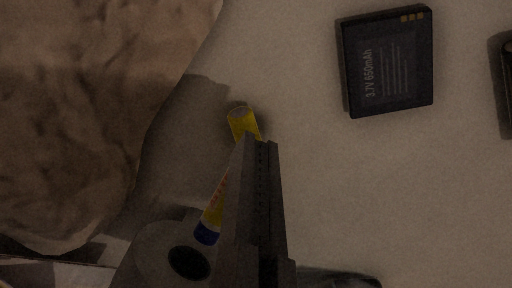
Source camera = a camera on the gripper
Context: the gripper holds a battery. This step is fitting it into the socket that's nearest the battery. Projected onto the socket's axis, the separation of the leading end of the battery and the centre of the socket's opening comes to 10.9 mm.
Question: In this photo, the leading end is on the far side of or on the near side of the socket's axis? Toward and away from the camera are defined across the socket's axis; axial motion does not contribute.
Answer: Far side
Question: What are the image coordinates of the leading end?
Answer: (202, 240)
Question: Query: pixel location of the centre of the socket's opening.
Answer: (189, 262)
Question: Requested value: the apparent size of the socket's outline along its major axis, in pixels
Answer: 41 px
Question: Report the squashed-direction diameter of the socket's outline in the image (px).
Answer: 27 px
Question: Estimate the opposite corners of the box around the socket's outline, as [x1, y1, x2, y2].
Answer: [170, 247, 208, 278]
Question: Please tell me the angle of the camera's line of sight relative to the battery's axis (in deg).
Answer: 58 deg
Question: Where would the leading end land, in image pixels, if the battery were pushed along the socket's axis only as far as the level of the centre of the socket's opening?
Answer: (190, 259)
